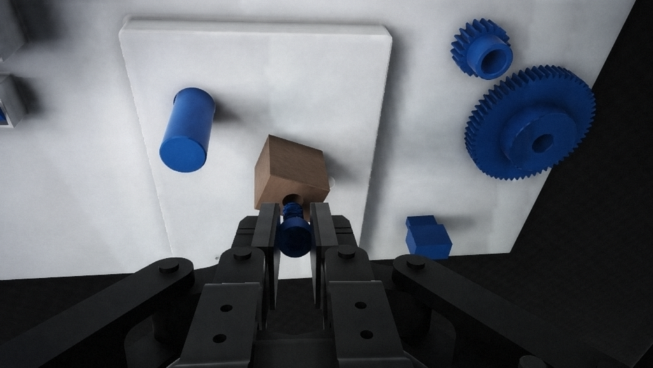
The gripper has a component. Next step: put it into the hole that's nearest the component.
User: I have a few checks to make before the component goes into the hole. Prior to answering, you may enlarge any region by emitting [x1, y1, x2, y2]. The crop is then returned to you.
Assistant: [220, 170, 340, 290]
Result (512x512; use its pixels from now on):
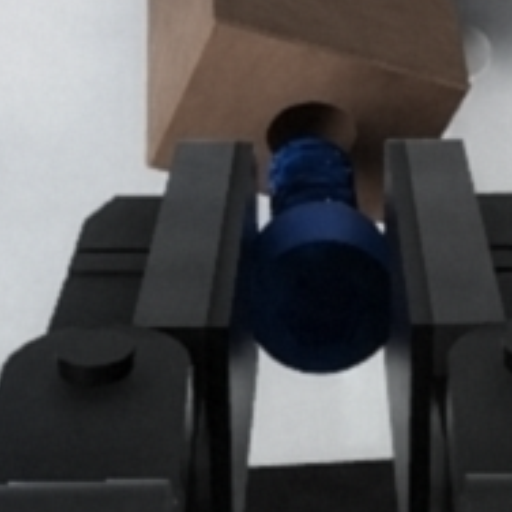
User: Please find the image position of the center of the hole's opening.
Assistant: (310, 135)
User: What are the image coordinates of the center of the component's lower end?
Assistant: (311, 174)
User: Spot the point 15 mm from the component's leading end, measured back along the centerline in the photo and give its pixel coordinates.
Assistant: (317, 240)
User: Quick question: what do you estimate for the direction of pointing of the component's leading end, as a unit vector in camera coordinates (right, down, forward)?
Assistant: [-0.11, -0.34, 0.93]
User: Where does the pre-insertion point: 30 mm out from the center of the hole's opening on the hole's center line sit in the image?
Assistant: (332, 366)
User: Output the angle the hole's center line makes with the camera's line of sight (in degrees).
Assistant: 42
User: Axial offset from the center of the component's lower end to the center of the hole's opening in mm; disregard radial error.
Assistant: 3.8 mm
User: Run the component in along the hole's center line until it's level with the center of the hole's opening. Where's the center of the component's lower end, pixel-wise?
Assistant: (308, 148)
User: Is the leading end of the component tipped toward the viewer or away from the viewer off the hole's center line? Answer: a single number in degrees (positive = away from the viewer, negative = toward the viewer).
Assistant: +19
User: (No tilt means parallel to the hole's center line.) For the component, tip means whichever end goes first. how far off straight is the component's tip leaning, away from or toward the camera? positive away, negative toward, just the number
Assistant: +19°
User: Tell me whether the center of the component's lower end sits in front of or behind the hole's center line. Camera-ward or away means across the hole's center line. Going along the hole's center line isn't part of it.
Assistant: behind
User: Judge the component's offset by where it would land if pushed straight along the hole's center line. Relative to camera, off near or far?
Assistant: Far
